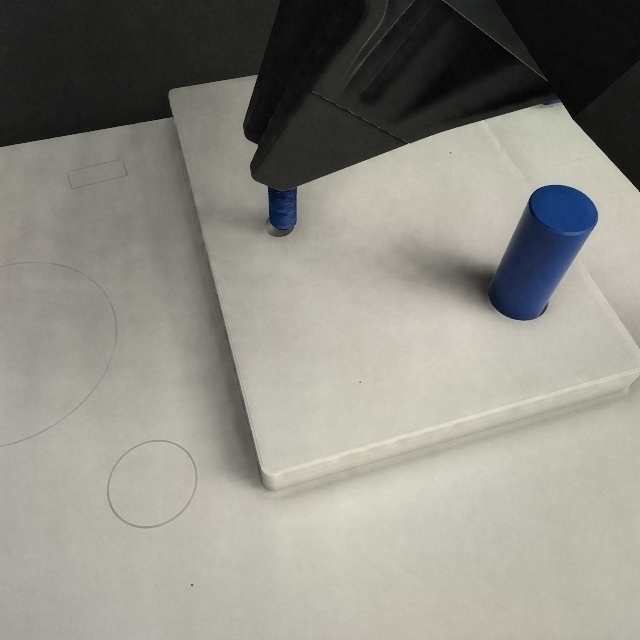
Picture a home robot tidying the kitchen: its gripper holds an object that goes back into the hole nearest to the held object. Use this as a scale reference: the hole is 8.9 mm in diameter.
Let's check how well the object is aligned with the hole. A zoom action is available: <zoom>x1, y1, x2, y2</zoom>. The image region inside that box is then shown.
<zoom>220, 160, 320, 260</zoom>
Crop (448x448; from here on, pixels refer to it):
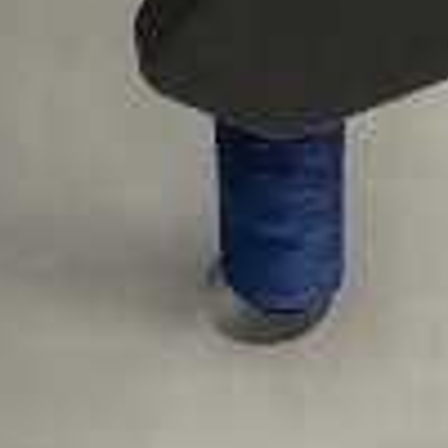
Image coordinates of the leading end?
[282, 272]
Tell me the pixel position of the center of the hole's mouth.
[264, 292]
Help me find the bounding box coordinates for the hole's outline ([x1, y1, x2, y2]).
[198, 243, 330, 342]
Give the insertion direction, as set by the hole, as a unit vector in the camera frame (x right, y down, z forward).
[-0.01, 0.54, 0.84]
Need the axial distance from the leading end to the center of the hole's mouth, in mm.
3 mm
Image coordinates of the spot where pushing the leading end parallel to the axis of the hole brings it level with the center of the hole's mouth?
[284, 304]
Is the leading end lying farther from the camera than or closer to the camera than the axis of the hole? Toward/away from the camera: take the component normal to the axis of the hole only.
closer
